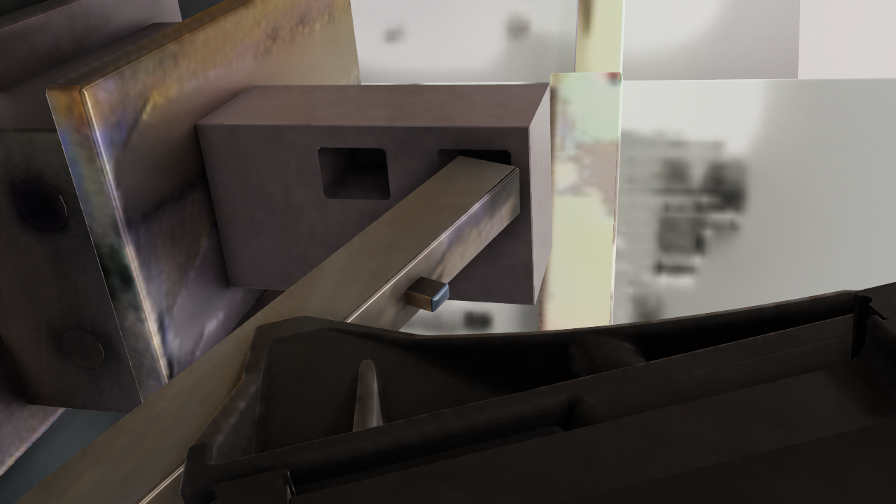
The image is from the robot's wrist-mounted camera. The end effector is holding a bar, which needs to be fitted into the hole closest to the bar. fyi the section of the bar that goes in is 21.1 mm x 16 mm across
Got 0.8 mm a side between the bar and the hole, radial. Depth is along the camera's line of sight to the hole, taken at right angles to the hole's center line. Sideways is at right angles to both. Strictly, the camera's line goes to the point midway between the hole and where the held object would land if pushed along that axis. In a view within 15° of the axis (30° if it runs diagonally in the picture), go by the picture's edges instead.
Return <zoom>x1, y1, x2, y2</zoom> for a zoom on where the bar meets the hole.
<zoom>310, 90, 550, 330</zoom>
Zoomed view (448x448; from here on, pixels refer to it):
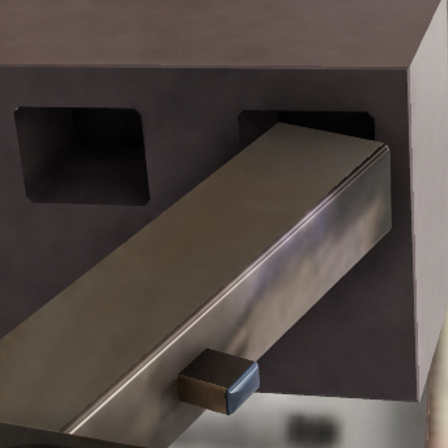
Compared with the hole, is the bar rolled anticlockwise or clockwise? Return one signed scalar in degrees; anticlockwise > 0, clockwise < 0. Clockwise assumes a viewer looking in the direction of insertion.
-2.5
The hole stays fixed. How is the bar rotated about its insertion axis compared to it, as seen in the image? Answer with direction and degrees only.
clockwise 2.5 degrees
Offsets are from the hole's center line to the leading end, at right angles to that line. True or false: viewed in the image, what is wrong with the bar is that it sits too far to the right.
True
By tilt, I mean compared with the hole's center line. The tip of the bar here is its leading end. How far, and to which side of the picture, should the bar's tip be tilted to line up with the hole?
13.4° to the left
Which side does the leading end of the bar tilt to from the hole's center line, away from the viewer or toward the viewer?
Toward
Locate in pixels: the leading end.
[335, 174]
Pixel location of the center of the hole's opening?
[307, 161]
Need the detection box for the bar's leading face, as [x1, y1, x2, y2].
[276, 118, 394, 231]
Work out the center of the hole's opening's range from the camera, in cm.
26.2 cm
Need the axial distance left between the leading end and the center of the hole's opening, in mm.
3.5
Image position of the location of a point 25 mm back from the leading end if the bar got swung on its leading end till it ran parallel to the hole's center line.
[302, 239]
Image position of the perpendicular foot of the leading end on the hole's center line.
[303, 169]
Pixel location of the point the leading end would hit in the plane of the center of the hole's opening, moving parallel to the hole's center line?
[339, 166]
